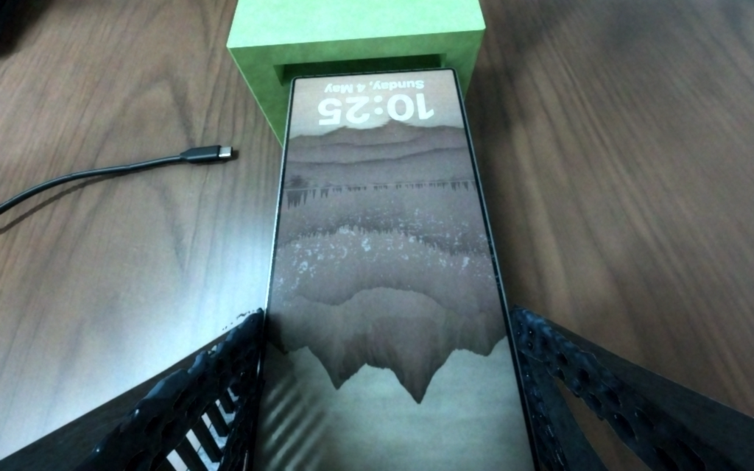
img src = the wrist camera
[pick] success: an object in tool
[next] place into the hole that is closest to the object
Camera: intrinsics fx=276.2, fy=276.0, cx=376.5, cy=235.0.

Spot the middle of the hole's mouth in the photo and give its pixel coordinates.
(360, 70)
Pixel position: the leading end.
(375, 78)
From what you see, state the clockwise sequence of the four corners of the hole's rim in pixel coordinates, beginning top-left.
(272, 64), (447, 52), (442, 76), (281, 86)
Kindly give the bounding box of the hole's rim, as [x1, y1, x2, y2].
[272, 52, 447, 86]
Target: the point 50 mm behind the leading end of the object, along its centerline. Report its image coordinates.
(377, 162)
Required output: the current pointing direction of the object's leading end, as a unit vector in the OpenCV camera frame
[-0.02, -0.92, 0.38]
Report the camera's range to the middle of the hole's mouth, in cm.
15.7 cm
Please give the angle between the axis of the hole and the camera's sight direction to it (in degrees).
37°
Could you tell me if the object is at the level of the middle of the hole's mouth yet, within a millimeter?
no
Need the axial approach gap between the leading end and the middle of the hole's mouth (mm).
3.3 mm
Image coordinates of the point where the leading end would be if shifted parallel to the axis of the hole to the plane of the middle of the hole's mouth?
(374, 73)
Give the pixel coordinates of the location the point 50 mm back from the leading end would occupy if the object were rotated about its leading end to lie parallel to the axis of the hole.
(377, 162)
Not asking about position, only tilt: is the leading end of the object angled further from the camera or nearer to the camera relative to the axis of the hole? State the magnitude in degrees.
0°
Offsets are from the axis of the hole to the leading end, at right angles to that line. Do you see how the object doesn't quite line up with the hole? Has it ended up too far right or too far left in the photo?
It's ended up too far right.
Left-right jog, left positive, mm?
7.2 mm
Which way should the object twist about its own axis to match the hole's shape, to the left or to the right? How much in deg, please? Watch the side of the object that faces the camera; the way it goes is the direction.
left, 1°
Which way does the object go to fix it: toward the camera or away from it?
Toward the camera, 1.5 mm.
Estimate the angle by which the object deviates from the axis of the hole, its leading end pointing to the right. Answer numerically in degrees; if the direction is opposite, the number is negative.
0
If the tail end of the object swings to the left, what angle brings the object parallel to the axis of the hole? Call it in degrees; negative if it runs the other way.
0
